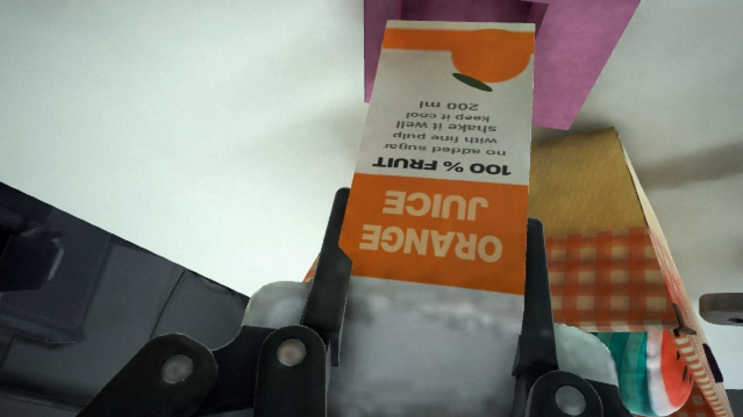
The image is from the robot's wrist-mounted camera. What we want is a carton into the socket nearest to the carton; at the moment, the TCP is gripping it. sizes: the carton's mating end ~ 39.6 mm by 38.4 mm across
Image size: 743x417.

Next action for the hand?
Twist the carton 7 degrees clockwise, as seen from its rear end. Then slide it straight in.

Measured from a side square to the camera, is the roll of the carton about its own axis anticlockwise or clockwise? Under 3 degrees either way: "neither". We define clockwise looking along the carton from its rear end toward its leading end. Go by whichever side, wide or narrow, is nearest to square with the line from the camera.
anticlockwise

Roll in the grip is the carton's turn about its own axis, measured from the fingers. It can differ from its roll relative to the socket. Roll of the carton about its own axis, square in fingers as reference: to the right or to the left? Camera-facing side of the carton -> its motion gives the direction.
left

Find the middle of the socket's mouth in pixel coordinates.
(460, 51)

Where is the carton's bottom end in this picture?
(457, 73)

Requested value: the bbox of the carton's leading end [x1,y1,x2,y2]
[386, 19, 535, 119]

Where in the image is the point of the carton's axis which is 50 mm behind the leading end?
(438, 226)

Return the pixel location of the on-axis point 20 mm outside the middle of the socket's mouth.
(453, 103)

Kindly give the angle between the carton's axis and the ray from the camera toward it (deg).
48 degrees

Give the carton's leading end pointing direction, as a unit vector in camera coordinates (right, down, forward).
[0.17, -0.88, 0.45]

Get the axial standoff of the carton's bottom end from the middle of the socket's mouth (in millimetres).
9 mm

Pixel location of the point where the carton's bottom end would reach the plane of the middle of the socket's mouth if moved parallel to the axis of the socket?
(460, 50)

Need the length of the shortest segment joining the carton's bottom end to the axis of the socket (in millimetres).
0 mm
